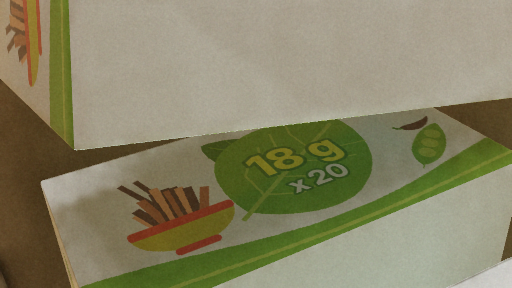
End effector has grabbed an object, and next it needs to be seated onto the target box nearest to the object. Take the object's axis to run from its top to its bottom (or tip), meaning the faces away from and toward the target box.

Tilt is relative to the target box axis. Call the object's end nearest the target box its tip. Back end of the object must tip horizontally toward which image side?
Left

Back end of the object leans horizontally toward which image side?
Right

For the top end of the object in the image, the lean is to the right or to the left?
right

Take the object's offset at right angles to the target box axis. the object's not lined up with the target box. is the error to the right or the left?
to the right

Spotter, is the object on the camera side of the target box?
Yes

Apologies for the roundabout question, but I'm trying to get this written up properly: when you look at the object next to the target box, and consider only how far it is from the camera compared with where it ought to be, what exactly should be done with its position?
Move it farther from the camera

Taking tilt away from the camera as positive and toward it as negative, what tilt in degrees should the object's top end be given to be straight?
-14°

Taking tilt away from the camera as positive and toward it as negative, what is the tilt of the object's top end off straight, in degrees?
+14°
